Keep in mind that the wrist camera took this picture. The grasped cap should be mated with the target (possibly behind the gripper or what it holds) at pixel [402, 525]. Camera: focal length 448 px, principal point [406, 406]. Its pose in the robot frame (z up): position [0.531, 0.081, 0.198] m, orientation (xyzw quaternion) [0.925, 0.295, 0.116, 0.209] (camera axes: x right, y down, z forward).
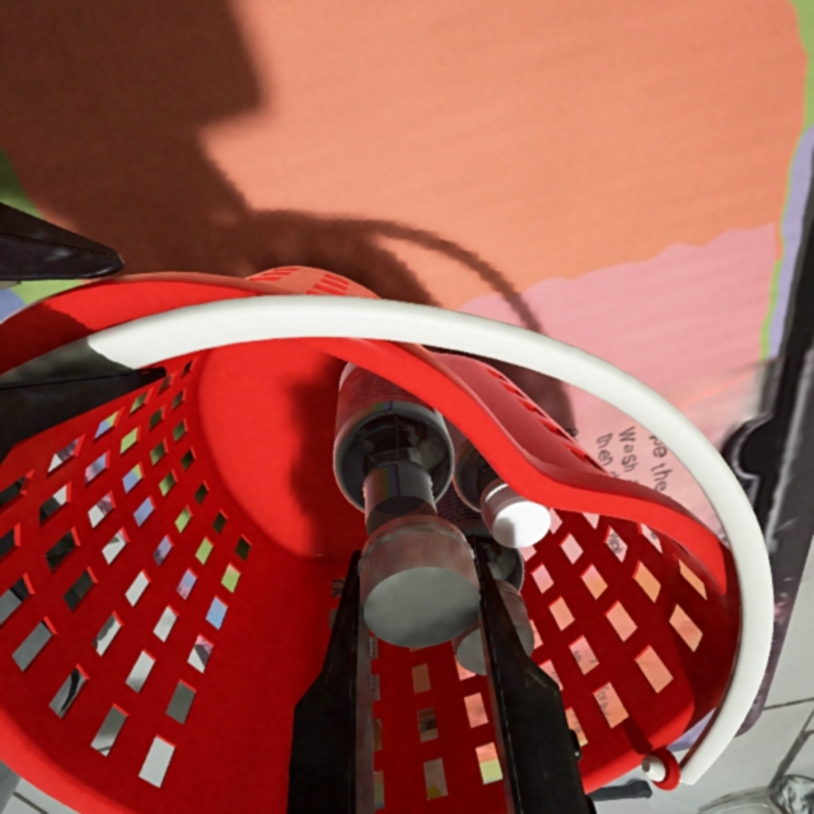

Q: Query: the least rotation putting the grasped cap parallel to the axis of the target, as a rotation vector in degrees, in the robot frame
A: [-1, 0, 0]
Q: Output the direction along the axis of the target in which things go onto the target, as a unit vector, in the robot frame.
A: [0.00, 0.00, -1.00]
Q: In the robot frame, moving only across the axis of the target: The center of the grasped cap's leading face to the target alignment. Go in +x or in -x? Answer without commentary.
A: -x
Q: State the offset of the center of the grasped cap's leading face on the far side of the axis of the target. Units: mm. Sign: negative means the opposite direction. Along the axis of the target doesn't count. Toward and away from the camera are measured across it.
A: -0.5
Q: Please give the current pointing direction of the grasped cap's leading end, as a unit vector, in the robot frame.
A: [0.01, 0.01, -1.00]
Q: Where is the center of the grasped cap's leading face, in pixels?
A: [415, 555]
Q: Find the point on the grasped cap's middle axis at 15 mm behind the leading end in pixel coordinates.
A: [421, 604]
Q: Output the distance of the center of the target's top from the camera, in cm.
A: 13.0 cm
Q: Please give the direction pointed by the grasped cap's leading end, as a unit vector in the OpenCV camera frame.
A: [-0.08, -0.46, 0.89]
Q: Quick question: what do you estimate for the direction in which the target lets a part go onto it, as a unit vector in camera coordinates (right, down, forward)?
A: [-0.09, -0.45, 0.89]
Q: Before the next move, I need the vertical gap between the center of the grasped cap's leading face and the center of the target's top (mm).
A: 12.2 mm
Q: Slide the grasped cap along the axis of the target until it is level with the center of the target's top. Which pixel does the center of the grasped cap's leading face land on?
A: [410, 522]
